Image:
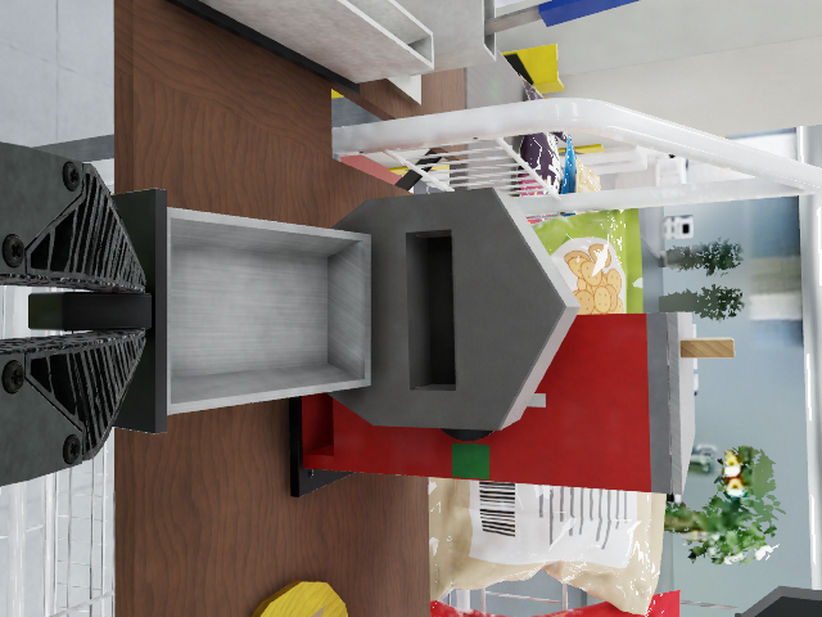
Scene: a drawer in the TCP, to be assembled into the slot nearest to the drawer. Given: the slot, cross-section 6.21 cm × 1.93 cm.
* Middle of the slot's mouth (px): [430, 310]
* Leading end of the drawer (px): [354, 310]
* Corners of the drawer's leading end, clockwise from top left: [338, 236], [371, 234], [371, 385], [338, 383]
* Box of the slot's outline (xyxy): [405, 229, 455, 390]
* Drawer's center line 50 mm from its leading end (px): [262, 310]
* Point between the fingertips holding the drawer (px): [128, 311]
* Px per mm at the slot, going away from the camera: 2.4
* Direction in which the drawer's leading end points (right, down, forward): [0.57, 0.00, 0.82]
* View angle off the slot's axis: 21.7 degrees
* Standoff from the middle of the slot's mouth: 3.1 mm
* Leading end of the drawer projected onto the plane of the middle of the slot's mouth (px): [357, 310]
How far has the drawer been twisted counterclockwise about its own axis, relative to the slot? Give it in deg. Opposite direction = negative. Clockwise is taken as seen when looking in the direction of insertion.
-1.7
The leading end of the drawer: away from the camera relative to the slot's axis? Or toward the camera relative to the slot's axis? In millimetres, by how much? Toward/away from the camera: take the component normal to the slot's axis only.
Away, 31.7 mm
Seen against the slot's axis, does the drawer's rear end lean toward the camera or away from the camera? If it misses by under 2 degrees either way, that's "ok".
Away
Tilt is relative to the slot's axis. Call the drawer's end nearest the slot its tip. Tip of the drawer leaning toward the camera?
Yes
